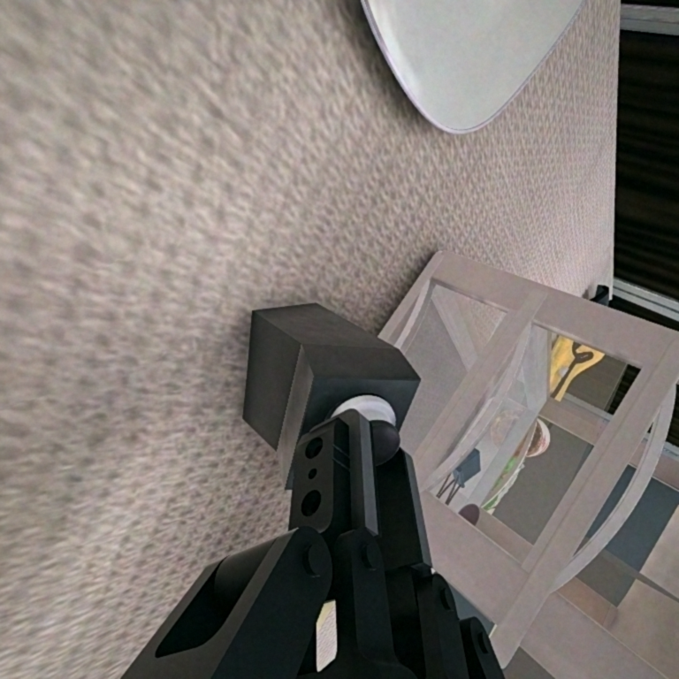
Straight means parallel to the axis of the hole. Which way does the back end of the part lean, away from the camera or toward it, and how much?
Toward the camera, 4 degrees.
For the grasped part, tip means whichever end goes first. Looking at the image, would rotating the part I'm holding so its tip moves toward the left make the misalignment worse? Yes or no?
No
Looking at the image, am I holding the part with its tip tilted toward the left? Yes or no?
No
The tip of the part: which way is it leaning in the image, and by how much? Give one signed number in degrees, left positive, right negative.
-2°
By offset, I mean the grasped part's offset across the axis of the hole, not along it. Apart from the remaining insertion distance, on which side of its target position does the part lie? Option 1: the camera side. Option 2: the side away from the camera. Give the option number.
1
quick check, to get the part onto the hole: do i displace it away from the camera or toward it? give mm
away from the camera, 4.3 mm
